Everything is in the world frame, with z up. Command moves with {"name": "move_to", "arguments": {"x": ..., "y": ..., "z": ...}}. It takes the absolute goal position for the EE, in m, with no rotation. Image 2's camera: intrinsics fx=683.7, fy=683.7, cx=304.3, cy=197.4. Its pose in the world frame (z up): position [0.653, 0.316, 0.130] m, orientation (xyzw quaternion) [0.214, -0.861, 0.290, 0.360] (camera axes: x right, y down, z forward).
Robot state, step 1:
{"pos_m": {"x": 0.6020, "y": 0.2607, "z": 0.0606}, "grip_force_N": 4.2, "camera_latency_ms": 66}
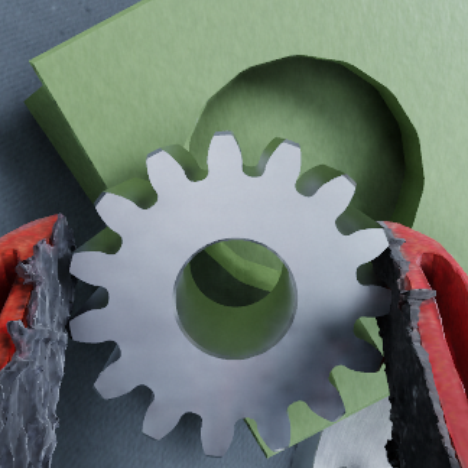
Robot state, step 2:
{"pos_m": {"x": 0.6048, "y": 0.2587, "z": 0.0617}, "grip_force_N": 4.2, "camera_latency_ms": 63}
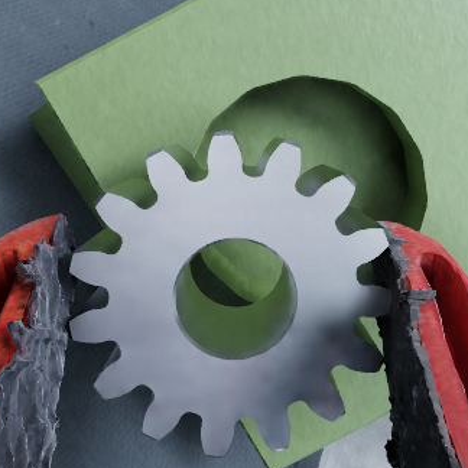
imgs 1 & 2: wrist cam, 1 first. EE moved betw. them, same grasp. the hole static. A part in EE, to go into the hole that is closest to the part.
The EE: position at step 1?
{"x": 0.6020, "y": 0.2607, "z": 0.0606}
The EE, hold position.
{"name": "move_to", "arguments": {"x": 0.6048, "y": 0.2587, "z": 0.0617}}
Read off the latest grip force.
4.2 N
